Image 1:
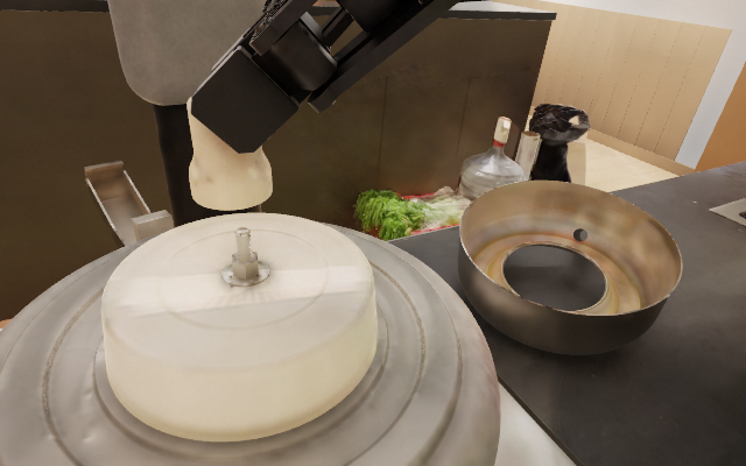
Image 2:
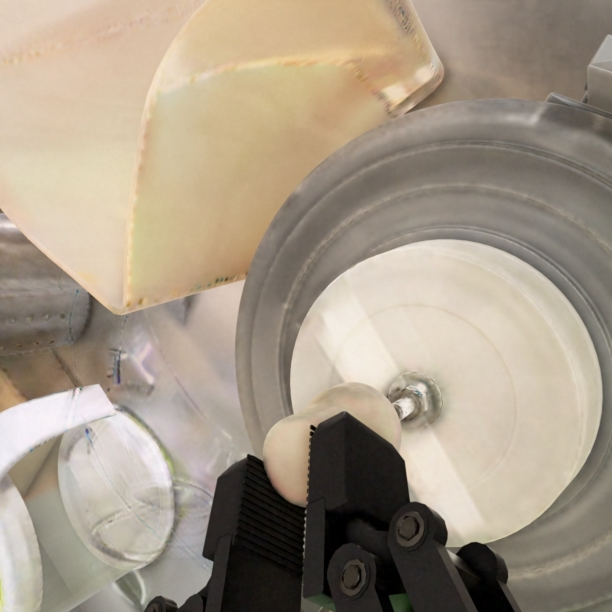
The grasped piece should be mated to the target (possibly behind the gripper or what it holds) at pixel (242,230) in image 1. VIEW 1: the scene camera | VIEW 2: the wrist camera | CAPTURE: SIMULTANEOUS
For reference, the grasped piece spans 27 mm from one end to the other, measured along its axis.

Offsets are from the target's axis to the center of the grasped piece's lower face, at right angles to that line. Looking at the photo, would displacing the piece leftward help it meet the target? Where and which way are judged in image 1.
No
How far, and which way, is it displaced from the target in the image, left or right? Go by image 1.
1.7 mm left
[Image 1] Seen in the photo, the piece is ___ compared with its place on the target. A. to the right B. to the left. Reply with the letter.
B
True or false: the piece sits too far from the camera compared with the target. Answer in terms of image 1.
False
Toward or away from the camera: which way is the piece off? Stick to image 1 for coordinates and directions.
Toward the camera
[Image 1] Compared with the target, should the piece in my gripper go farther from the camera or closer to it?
It should go farther from the camera.
